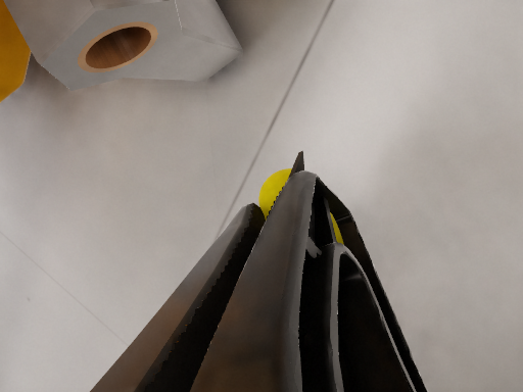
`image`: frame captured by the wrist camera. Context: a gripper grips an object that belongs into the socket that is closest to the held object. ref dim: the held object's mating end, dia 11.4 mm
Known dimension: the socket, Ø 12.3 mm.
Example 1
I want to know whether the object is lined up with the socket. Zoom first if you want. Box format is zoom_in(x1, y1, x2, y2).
zoom_in(10, 0, 330, 320)
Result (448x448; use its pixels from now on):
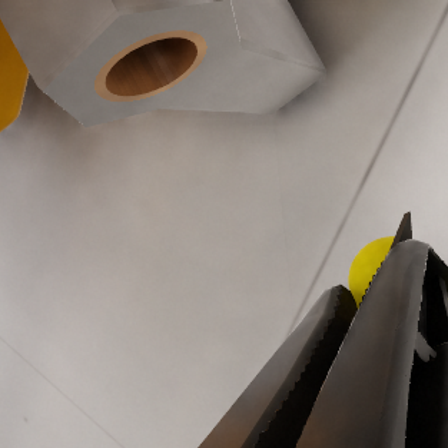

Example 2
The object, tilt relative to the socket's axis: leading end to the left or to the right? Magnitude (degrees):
Right, 6°

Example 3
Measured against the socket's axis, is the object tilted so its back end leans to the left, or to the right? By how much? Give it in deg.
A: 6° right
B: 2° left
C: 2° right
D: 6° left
D

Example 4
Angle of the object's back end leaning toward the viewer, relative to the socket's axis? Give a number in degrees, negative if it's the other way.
+1

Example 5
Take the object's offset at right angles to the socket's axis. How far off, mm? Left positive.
-13.6 mm

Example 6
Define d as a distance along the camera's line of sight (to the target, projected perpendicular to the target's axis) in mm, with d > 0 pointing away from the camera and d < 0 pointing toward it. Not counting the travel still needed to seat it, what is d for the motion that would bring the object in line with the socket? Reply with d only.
4.3
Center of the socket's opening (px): (152, 68)
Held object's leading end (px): (375, 239)
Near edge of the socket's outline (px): (136, 48)
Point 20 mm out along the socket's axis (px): (229, 208)
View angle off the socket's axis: 65°
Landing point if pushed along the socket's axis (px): (243, 0)
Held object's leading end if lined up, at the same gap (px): (277, 295)
